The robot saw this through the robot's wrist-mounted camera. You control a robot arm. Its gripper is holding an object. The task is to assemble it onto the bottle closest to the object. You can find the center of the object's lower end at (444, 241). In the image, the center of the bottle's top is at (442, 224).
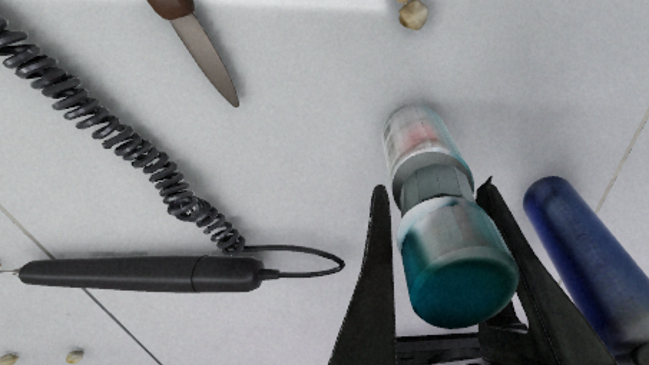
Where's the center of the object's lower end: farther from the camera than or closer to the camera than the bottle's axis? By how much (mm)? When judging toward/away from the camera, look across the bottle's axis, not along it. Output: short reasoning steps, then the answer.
Leading end at (444, 241), bottle at (442, 224)
Gap along the axis ≈ 7.9 mm
Pushed straight on, it lands at (441, 226)
Its miss has a component of 1.4 px farther from the camera
Scale that way ≈ 1.86 px/mm
Offset = 1.4 / 1.86 = 0.8 mm
Final answer: Farther, 0.8 mm
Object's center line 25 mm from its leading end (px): (460, 302)
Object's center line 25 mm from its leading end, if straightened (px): (456, 301)
